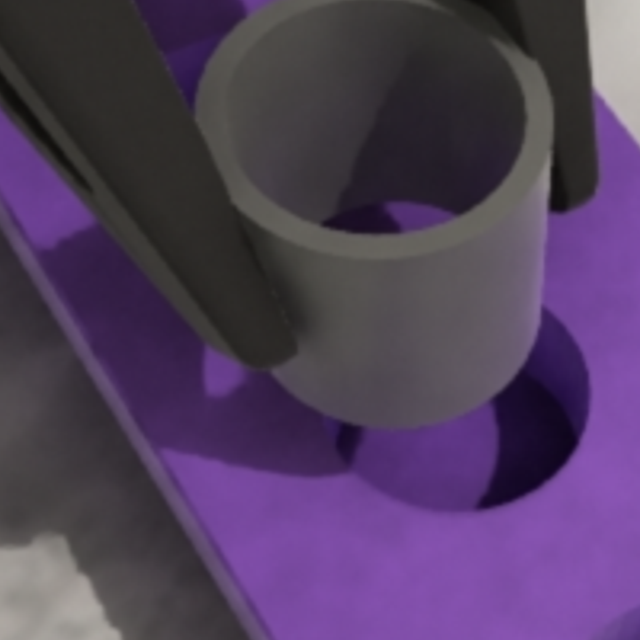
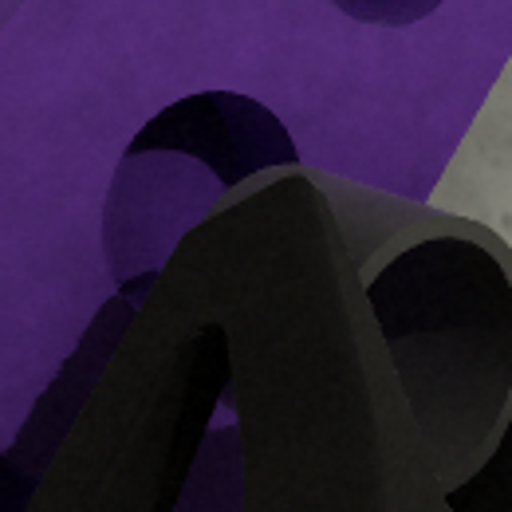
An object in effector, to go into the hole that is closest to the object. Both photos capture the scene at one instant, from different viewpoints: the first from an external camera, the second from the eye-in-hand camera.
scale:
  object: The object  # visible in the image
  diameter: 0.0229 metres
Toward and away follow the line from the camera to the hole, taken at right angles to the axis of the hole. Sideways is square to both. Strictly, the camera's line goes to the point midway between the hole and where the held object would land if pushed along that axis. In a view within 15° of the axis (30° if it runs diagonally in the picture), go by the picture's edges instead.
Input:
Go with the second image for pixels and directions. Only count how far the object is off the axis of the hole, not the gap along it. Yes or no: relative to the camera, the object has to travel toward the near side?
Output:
Yes
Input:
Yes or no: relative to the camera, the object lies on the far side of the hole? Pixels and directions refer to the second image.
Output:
Yes
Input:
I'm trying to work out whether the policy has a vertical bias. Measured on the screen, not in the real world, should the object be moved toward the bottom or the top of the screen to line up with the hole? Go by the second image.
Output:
Top
